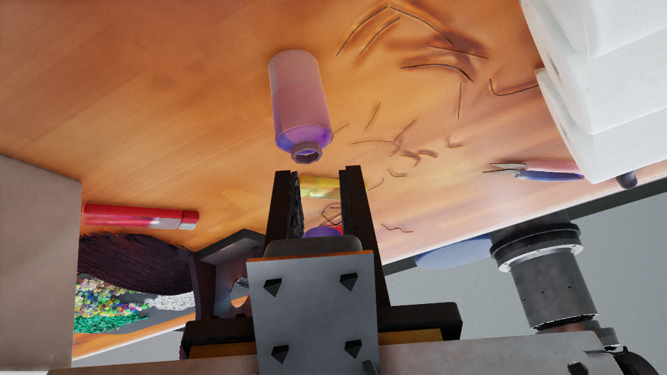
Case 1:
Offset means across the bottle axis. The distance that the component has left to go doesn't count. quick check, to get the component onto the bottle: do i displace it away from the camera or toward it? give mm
toward the camera, 8 mm
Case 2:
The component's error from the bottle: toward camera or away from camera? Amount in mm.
Away from camera, 8 mm.
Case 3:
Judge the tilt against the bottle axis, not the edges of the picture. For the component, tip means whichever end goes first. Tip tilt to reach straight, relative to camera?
27° toward the camera.
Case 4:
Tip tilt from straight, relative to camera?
27° away from the camera.
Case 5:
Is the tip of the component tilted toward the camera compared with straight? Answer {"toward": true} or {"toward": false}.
{"toward": false}
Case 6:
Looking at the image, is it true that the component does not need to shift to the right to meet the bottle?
Yes
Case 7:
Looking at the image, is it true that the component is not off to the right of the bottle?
No
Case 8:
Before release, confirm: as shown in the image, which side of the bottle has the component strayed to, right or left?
Right
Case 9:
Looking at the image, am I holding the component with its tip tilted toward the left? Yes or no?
No
